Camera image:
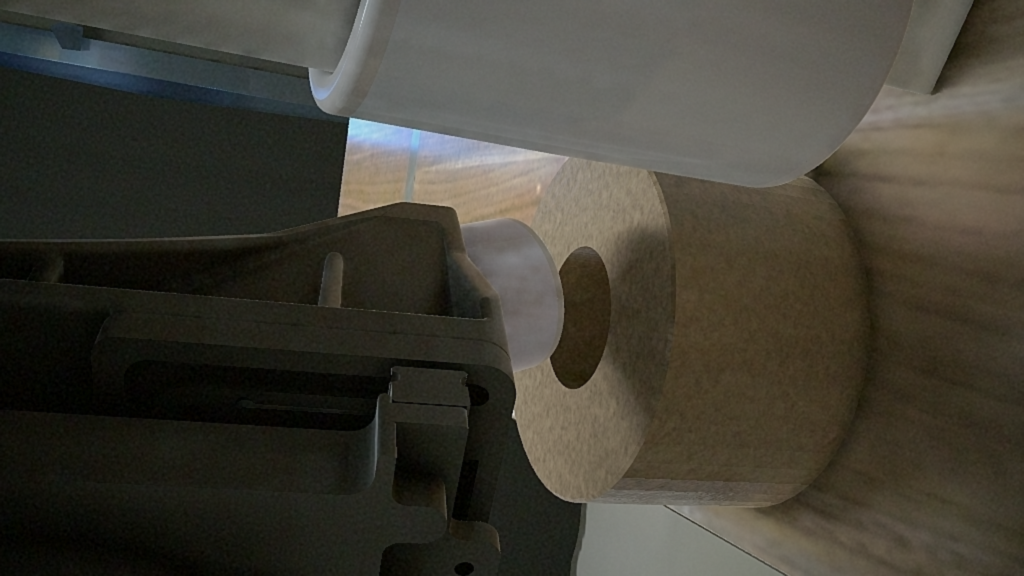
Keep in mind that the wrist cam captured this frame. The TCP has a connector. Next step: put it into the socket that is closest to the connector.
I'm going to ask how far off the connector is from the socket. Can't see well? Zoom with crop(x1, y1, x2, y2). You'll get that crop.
crop(370, 120, 710, 460)
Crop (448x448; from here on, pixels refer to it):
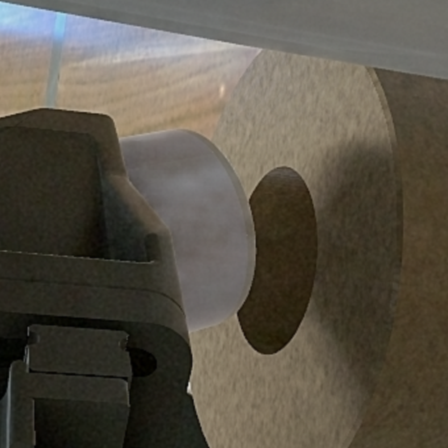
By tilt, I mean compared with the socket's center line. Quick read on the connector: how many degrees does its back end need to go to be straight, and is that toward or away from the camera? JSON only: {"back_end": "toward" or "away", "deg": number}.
{"back_end": "away", "deg": 14}
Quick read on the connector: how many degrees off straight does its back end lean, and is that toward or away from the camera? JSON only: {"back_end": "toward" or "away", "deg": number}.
{"back_end": "toward", "deg": 14}
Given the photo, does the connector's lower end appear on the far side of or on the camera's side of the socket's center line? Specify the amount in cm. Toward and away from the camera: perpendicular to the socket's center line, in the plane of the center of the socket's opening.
Camera's side, 1.5 cm
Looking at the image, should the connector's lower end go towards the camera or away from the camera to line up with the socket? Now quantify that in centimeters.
Away, 1.5 cm
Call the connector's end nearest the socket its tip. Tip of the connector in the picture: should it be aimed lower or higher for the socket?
lower
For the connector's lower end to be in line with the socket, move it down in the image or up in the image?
Down
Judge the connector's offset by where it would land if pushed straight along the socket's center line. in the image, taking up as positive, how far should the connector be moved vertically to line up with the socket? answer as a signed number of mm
-4 mm
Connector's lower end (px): [195, 226]
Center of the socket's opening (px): [272, 260]
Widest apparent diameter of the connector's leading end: 199 px
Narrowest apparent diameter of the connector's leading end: 113 px
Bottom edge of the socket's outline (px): [262, 354]
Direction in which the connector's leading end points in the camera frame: [0.81, -0.18, 0.56]
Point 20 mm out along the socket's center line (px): [172, 249]
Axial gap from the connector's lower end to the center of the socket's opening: 2.2 cm
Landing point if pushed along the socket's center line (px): [313, 240]
